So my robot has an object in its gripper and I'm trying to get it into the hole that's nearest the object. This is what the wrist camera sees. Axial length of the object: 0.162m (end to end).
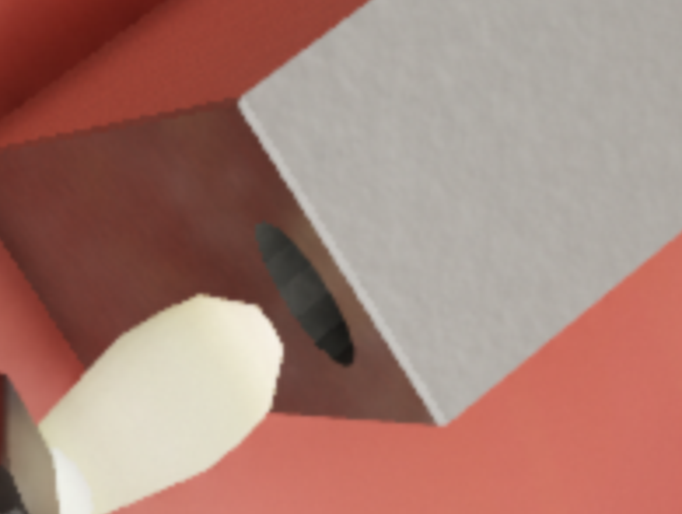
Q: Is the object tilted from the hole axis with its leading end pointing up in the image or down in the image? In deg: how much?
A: 3° down
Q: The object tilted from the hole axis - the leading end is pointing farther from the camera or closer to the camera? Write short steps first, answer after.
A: If it were straight, the object would be seen about 69° from end-on
It's seen about 72° from end-on
Its tail end leans 72 - 69 = 3° farther from the camera, so its leading end points closer to the camera
Answer: Closer
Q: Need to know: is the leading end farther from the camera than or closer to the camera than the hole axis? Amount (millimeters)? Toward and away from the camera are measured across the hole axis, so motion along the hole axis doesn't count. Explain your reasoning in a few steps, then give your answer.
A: Leading end at (267, 329), hole at (305, 294)
Gap along the axis ≈ 3.8 mm
Pushed straight in, it lands at (307, 298)
Its miss has a component of 0.7 px farther from the camera
Scale that way ≈ 5.66 px/mm
Offset = 0.7 / 5.66 = 0.1 mm
Answer: 0.1 mm farther
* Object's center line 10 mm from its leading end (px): (151, 411)
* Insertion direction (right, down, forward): [0.77, -0.58, 0.26]
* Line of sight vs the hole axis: 67°
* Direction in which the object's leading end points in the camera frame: [0.81, -0.56, 0.20]
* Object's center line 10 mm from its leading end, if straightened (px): (157, 415)
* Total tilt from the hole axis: 4°
